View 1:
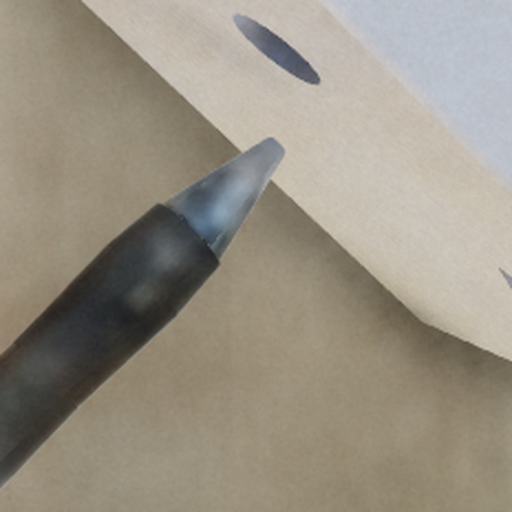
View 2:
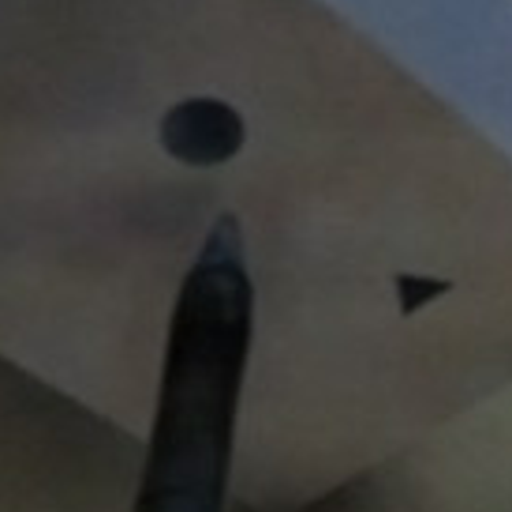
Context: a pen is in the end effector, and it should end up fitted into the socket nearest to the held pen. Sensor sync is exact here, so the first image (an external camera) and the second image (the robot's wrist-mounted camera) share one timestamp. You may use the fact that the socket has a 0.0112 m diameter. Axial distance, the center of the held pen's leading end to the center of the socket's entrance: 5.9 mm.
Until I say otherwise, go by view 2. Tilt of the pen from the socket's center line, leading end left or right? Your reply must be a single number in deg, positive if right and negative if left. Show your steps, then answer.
Leading end at [228, 217]
30 mm back along its center line: [202, 389]
If it were straight, that would be at [230, 393]
The difference has a component of 27.3 px left
At about 8.29 px/mm, that's 27.3 / 8.29 = 3.3 mm
Its rear end leans asin(3.3 / 30) = 6° that way, so its leading end points right
=> 6
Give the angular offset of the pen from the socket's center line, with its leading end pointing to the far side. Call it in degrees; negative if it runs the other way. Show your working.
If it were straight, the pen would be seen about 44° from end-on
It's seen about 43° from end-on
Its rear end leans 44 - 43 = 1° to the near side, so its leading end points to the far side
=> 1
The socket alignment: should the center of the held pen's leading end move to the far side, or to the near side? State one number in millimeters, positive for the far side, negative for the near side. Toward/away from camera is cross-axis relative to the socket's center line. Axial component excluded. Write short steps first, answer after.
View 2: leading end at [228, 217], socket at [201, 132]
View 1: leading end at [278, 143], socket at [276, 49]
Let g be the gap along the axis, d the offset away from view 2's camera, and s the offset to the right in view 2
s ≈ 3.5 mm
In view 2 it looks 10.9 mm out along the axis: 0.66 g + 0.75 d - 0.01 s = 10.9
In view 1 it looks 7.4 mm out along the axis: 0.98 g + 0.2 d - 0.06 s = 7.4
Solving: g = 5.8 mm, d = 9.4 mm
=> -9.4
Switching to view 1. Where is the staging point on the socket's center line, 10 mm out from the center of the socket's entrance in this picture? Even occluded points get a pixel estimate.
[215, 127]
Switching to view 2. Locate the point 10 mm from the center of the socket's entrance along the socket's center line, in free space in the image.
[201, 186]
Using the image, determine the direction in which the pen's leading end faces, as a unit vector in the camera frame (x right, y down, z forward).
[0.13, -0.77, 0.63]
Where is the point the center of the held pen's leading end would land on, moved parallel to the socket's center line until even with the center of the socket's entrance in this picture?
[228, 186]
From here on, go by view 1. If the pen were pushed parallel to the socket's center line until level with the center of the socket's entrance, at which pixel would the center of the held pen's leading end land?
[313, 99]
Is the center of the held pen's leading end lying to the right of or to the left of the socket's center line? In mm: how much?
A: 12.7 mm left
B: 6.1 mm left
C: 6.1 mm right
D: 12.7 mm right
C
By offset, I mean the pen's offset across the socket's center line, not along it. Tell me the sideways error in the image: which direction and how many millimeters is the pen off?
Right, 6.1 mm
